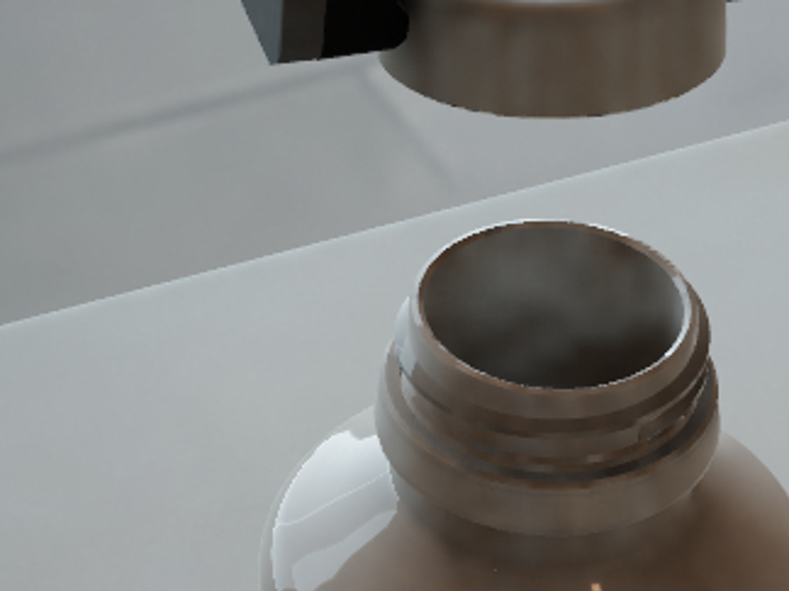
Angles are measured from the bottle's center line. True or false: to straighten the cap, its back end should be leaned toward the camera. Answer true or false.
true

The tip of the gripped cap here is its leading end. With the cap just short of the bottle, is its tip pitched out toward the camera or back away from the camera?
Out toward the camera

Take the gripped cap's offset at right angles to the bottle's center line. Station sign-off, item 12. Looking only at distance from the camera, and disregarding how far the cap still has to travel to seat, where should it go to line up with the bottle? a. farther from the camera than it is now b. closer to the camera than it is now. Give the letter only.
b

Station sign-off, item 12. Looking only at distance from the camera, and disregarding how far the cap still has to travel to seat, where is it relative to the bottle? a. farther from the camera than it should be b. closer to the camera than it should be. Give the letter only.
a

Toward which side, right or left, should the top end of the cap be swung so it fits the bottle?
right

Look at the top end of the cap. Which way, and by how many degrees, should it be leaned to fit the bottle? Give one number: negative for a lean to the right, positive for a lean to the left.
-3.5°

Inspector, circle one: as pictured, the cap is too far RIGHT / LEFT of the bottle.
Left

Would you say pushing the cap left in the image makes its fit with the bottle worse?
Yes

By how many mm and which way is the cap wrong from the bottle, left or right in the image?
2.0 mm left
